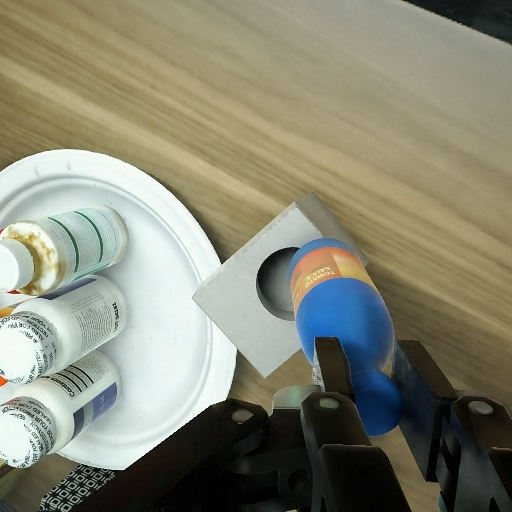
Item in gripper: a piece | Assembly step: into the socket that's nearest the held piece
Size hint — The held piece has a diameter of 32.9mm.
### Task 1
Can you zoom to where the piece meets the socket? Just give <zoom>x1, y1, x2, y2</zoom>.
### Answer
<zoom>190, 180, 470, 460</zoom>
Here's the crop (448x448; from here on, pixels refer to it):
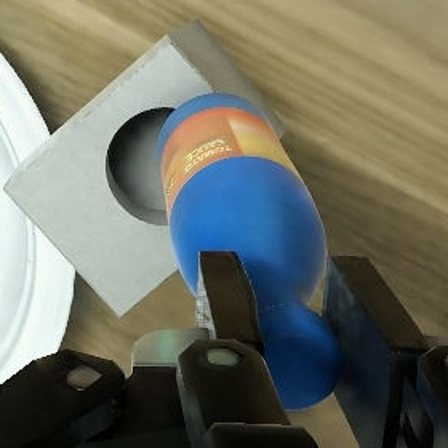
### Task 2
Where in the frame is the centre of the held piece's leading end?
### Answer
x=216, y=148
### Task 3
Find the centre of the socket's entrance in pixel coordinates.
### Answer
x=165, y=167
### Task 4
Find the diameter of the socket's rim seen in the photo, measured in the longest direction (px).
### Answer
121 px
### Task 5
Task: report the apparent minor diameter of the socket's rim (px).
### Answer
118 px
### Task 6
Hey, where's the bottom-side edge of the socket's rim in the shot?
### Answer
x=165, y=226
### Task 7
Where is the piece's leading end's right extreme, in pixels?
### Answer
x=276, y=148
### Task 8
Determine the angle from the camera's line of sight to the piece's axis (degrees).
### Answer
21°
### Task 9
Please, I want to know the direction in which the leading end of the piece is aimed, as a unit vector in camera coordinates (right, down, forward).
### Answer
[-0.01, -0.31, 0.95]
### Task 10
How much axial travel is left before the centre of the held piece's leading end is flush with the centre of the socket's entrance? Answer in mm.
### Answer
Hard to tell from nearly end-on: roughly 0 to 13 mm. A look from the side would settle it.
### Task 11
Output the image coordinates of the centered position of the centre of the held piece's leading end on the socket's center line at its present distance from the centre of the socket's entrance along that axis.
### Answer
x=166, y=170
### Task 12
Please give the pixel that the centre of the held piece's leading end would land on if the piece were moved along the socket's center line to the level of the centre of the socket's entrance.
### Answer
x=214, y=145
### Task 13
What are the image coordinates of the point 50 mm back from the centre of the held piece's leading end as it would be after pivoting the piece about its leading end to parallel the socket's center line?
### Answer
x=234, y=187
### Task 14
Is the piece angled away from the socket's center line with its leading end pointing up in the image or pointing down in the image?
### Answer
Up
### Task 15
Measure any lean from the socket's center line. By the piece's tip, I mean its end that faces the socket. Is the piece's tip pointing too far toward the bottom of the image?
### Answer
No
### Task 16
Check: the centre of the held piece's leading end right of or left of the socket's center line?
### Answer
Right
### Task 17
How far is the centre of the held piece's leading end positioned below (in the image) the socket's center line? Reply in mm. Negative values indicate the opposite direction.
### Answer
-6
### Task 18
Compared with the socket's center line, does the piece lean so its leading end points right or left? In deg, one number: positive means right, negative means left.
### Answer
-2
